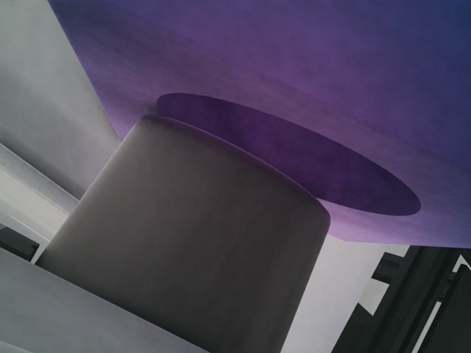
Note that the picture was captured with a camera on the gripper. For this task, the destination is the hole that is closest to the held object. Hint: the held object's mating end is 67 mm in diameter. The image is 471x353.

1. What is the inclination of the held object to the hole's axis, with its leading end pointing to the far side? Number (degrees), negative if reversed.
0
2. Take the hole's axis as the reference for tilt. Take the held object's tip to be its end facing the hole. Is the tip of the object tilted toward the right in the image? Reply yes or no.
yes
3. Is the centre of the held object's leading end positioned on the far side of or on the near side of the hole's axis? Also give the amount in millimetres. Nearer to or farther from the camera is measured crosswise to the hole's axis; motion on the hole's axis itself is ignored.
far side, 12.2 mm
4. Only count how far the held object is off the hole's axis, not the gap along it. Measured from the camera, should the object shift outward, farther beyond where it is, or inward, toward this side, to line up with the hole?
Inward
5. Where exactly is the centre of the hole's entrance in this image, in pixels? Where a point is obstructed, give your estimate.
[283, 160]
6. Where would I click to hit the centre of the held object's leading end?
[236, 168]
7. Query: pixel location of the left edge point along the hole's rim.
[157, 107]
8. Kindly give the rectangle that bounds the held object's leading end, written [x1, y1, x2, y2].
[143, 111, 332, 218]
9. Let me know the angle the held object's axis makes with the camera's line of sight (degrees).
81°
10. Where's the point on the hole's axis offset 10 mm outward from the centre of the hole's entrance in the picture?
[268, 195]
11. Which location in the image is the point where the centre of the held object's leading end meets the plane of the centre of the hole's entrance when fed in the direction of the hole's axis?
[243, 153]
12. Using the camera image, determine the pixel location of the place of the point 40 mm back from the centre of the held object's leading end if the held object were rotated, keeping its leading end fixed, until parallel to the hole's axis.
[179, 299]
